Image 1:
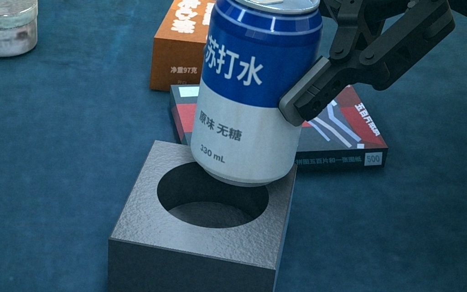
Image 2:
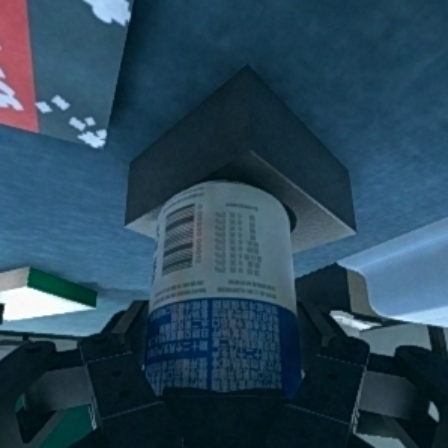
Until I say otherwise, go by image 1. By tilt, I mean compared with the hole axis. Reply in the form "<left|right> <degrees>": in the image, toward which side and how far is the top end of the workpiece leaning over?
right 4
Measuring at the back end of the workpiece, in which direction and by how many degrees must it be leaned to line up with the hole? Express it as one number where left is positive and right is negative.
+4°
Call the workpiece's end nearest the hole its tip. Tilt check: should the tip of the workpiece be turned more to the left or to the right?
right
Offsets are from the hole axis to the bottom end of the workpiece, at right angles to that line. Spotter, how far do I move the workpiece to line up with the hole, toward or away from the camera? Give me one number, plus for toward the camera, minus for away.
+24 mm
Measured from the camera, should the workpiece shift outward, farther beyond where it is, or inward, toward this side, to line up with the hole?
Inward
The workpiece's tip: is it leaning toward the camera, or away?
toward
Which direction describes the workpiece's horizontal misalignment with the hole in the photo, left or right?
Right
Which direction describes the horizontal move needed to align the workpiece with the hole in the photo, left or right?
Left
